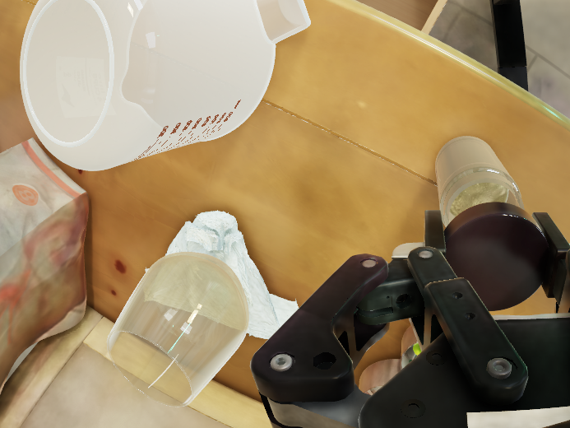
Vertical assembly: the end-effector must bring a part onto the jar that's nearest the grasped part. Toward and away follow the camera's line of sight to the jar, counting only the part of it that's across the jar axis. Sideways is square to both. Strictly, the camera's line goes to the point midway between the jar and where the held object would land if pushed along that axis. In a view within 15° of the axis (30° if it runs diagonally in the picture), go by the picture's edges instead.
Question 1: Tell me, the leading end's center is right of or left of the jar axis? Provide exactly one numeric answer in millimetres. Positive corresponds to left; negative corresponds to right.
2.4
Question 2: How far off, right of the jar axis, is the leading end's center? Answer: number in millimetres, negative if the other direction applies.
-2.4
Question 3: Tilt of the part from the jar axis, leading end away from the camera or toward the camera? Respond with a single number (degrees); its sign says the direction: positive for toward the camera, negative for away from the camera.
0.1
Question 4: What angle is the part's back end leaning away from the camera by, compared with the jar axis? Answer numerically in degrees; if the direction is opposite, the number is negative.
0.1
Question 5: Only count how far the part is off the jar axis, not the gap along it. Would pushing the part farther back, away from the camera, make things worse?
Yes
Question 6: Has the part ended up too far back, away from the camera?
Yes
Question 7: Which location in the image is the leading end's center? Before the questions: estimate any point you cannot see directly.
(491, 251)
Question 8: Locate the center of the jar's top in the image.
(485, 217)
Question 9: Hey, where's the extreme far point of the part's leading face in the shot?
(505, 292)
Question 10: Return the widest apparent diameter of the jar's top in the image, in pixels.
82
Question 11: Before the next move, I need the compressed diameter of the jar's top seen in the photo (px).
73
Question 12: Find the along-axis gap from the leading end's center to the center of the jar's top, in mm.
27.1
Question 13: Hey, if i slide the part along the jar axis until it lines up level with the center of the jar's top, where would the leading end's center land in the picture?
(482, 223)
